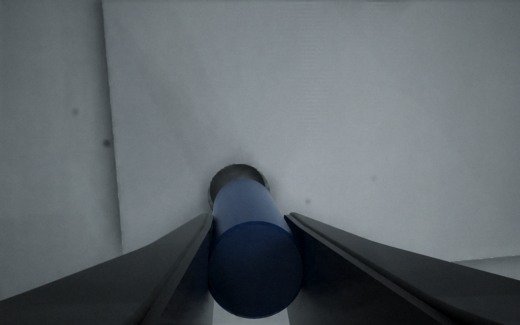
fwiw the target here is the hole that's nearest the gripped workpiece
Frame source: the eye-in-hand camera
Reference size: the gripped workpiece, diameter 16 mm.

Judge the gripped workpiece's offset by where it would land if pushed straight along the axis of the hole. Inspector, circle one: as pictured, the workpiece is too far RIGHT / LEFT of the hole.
Right
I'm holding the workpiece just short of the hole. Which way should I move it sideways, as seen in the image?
Left.
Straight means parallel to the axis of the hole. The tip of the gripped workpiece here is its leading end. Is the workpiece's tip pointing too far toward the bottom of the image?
No
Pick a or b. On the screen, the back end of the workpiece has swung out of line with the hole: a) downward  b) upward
a
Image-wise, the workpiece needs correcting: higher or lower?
Higher
